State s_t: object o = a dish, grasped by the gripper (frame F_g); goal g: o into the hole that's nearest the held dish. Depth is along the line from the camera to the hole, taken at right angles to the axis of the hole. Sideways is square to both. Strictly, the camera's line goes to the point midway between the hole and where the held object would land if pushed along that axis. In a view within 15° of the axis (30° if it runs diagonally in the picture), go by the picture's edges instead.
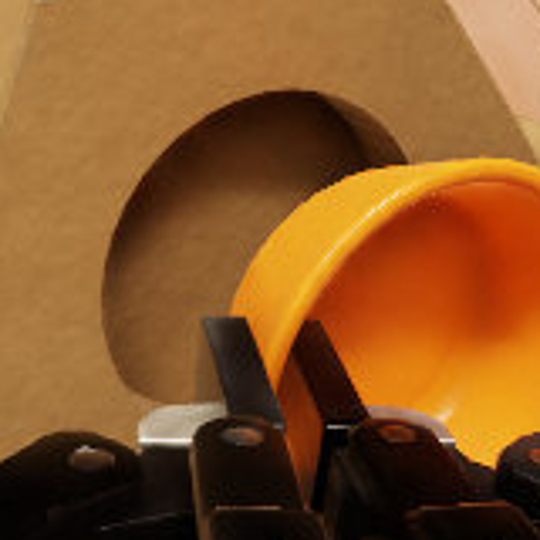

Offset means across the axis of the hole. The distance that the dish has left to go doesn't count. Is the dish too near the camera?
No

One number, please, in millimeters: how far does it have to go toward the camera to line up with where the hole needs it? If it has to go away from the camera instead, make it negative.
+9 mm
